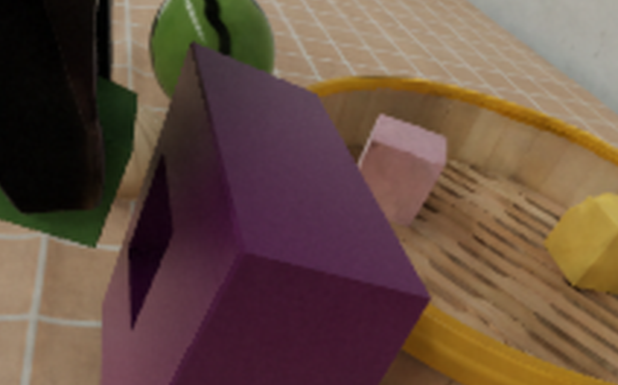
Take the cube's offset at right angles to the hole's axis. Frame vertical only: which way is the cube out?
Toward the top

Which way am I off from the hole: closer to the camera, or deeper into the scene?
Deeper into the scene.

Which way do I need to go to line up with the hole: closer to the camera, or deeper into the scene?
Closer to the camera.

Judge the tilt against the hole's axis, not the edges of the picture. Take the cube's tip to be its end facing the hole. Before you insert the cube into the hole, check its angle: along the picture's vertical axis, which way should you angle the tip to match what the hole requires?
Up
